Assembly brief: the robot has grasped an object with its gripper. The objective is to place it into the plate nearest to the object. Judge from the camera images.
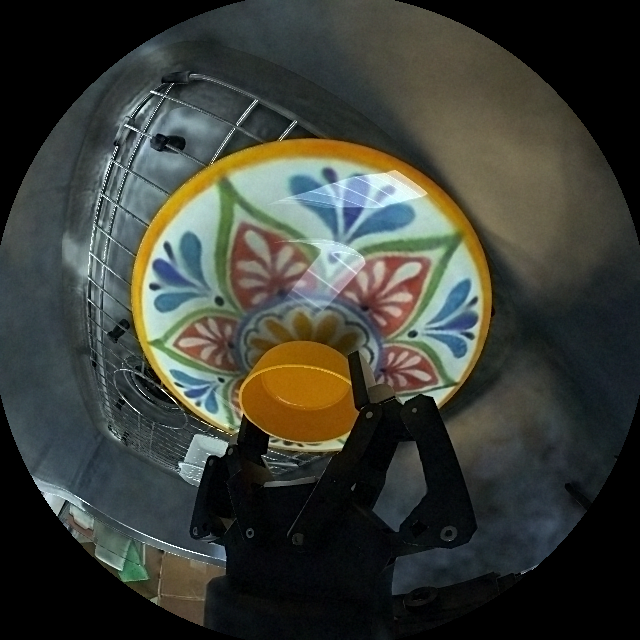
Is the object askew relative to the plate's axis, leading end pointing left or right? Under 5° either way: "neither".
neither
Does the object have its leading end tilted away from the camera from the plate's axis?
Yes
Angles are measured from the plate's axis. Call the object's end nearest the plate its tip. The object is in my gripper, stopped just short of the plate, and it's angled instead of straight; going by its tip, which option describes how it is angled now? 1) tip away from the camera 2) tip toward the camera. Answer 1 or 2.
1
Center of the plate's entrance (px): (305, 375)
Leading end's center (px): (305, 378)
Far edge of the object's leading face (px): (303, 408)
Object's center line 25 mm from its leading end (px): (301, 408)
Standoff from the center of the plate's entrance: 3.6 mm
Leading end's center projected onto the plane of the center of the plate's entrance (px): (305, 375)
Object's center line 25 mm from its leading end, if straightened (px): (303, 409)
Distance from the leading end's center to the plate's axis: 0.4 mm
